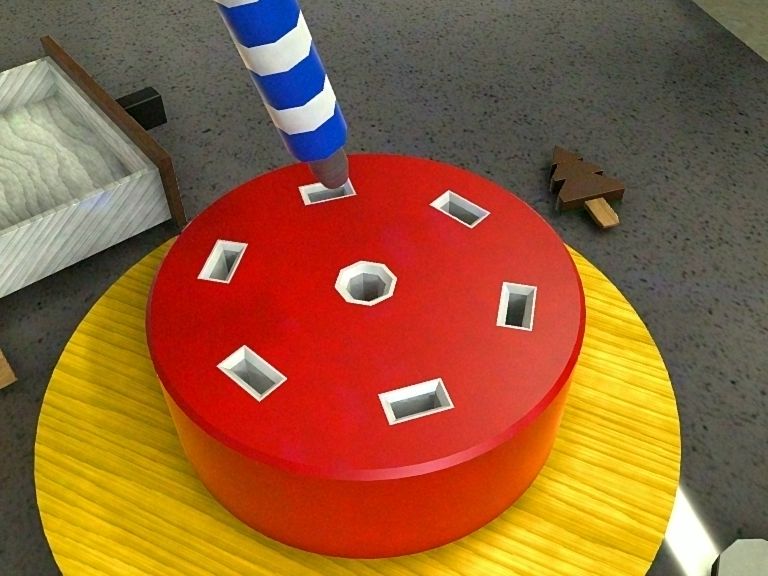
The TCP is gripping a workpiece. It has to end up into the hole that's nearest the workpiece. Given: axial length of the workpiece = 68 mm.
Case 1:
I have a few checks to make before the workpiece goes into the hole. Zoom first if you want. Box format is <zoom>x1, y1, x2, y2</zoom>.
<zoom>130, 40, 450, 360</zoom>
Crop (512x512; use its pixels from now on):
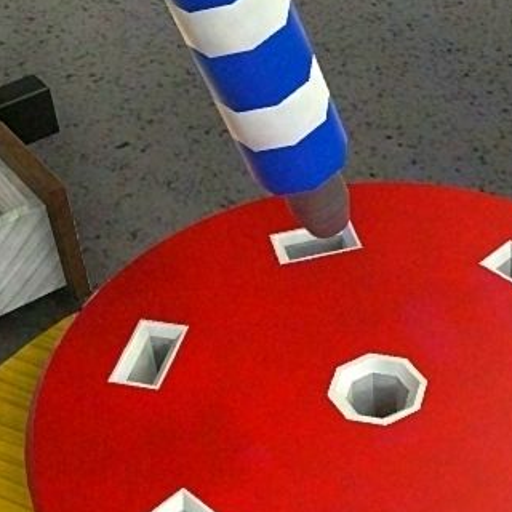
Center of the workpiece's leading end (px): [329, 223]
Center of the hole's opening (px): [377, 388]
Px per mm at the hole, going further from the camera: 4.8
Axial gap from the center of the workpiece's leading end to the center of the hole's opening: 0.0295 m
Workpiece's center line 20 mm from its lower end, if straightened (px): [321, 94]
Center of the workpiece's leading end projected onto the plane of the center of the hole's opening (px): [339, 378]
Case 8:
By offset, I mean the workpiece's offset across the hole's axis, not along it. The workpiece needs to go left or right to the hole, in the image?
Right
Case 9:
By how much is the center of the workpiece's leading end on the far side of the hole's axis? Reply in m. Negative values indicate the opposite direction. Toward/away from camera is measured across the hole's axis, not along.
+0.0025
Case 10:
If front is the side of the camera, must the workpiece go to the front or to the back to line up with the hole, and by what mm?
To the front, 2.5 mm.
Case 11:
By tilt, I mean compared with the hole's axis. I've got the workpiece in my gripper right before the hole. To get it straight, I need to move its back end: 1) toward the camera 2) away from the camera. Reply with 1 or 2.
2
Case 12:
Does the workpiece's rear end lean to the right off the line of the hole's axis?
No
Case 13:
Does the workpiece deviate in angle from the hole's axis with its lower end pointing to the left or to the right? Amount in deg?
15 degrees right
